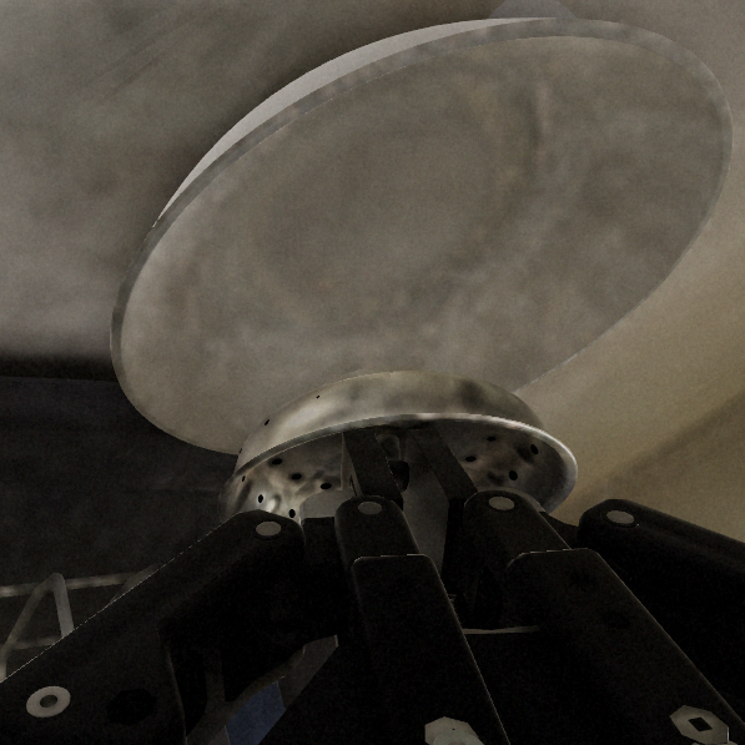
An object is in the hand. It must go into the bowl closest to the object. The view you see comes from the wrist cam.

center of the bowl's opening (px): x=409, y=314
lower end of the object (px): x=378, y=410
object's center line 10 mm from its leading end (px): x=383, y=446
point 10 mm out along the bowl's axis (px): x=424, y=349
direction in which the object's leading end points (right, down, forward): [-0.04, -0.90, 0.44]
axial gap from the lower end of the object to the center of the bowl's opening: 14 mm
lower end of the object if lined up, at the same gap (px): x=430, y=364
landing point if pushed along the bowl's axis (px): x=361, y=363
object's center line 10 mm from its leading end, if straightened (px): x=391, y=446

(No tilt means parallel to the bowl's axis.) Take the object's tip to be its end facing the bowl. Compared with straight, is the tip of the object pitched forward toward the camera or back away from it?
The tip is pitched back away from the camera.

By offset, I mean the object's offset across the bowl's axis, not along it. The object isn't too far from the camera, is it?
Yes, it is.

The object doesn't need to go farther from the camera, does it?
No, it doesn't.

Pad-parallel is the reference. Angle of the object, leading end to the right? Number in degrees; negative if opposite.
0

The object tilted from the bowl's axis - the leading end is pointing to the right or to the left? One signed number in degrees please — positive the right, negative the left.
10

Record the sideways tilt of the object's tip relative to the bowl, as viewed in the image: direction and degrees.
Right, 10°
